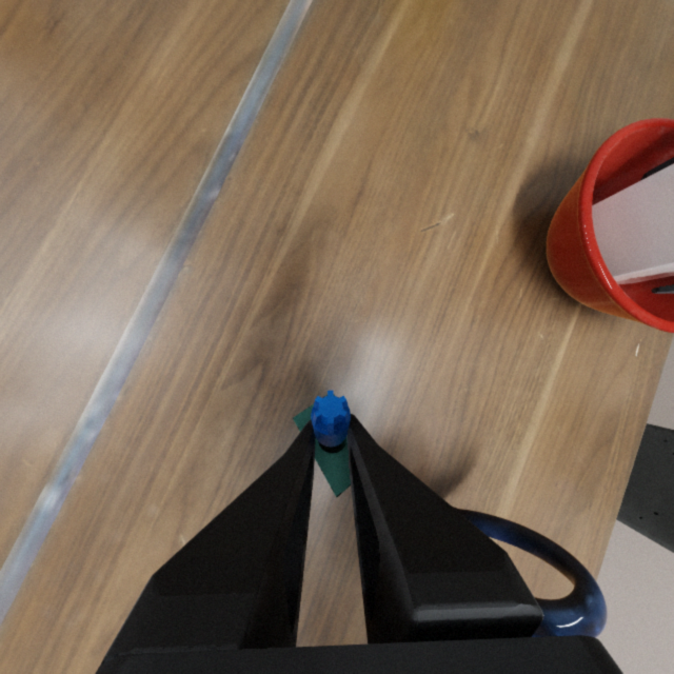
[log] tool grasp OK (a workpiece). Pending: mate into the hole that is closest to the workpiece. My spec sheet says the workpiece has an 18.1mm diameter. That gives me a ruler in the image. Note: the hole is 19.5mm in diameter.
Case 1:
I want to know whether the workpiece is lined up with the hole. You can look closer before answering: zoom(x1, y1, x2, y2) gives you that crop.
zoom(280, 380, 390, 490)
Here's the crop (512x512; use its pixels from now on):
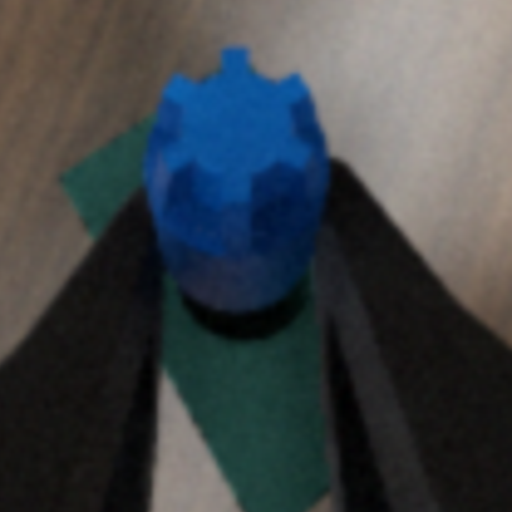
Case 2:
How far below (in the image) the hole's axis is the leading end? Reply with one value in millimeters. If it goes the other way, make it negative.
0.5
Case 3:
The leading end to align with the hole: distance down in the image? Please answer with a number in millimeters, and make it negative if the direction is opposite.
-0.5
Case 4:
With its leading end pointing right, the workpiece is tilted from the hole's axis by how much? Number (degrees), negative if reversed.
-0.5
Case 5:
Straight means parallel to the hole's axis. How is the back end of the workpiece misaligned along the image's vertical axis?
Tilted up
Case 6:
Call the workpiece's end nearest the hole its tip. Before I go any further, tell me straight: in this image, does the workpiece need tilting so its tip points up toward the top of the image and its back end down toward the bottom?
Yes
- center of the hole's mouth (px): [244, 259]
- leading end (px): [237, 227]
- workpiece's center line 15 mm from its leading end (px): [237, 176]
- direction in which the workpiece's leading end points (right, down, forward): [-0.02, 0.67, 0.74]
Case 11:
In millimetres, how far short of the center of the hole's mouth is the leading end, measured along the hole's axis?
Unclear when looking along the axis: about 16 to 31 mm. A look from the side would help.
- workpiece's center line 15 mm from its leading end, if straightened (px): [235, 197]
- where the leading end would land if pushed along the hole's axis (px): [240, 263]
